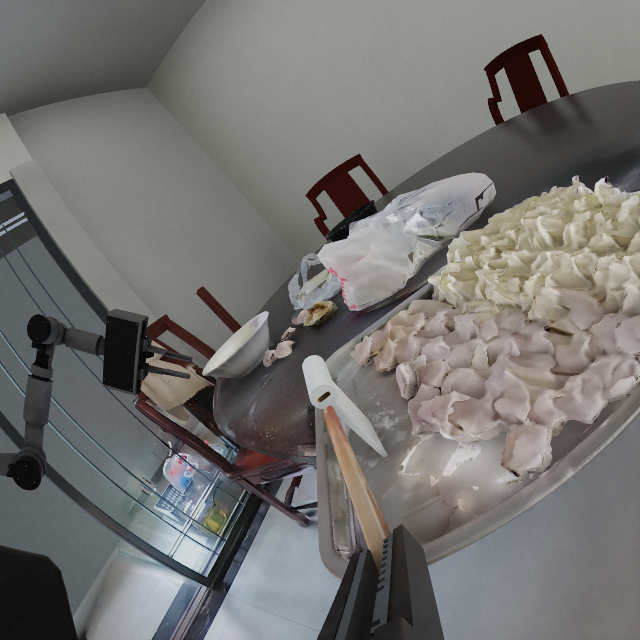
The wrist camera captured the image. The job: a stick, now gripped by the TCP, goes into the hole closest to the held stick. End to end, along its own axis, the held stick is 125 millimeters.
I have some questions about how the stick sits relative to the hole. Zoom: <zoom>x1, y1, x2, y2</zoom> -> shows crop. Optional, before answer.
<zoom>260, 360, 360, 460</zoom>
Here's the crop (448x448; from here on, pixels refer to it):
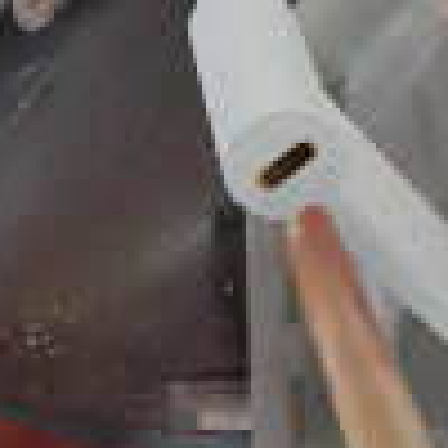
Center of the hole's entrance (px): (286, 165)
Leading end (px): (301, 217)
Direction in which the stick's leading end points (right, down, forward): [-0.17, -0.25, 0.95]
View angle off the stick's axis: 32.2°
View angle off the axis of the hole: 29.4°
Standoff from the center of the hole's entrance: 8.1 mm
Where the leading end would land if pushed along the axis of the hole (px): (292, 187)
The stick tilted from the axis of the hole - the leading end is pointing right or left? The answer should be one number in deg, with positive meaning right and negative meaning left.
-1.4
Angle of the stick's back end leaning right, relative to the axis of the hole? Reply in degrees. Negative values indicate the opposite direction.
1.4
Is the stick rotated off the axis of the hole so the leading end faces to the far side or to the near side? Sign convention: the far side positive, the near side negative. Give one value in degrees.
-0.7
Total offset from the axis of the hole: 3.5 mm
